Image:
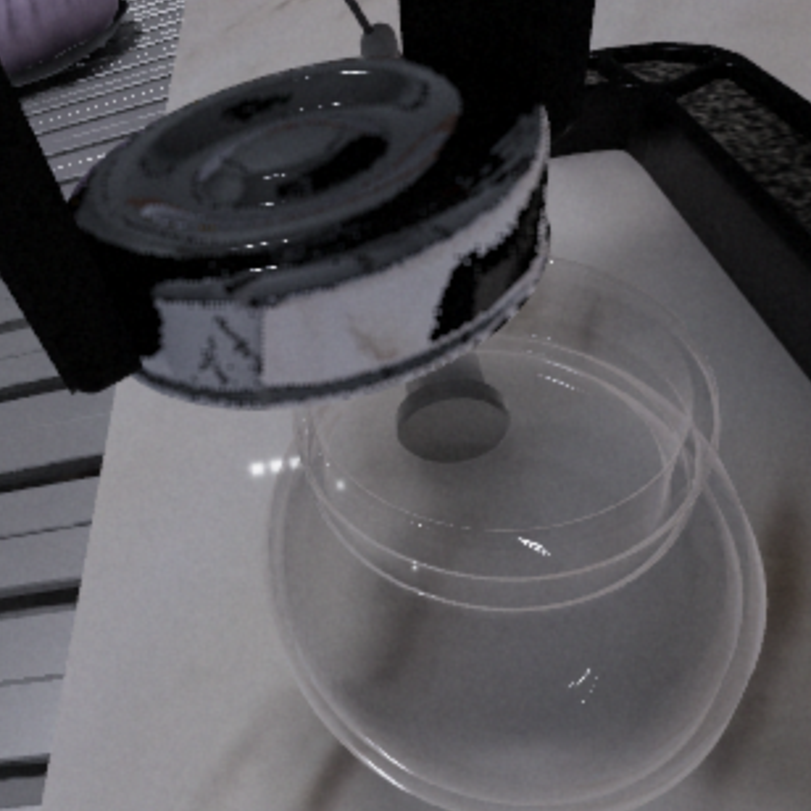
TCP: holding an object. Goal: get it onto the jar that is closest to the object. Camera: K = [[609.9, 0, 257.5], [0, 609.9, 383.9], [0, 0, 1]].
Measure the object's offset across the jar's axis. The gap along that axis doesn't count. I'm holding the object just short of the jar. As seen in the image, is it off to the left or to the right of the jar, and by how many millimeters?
To the left, 18.7 mm
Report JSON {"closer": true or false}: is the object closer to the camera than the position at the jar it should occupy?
{"closer": false}
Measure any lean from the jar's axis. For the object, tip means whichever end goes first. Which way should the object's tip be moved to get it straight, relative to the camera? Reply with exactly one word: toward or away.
away
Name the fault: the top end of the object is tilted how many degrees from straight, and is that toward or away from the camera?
4 degrees away from the camera
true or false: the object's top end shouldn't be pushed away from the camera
true
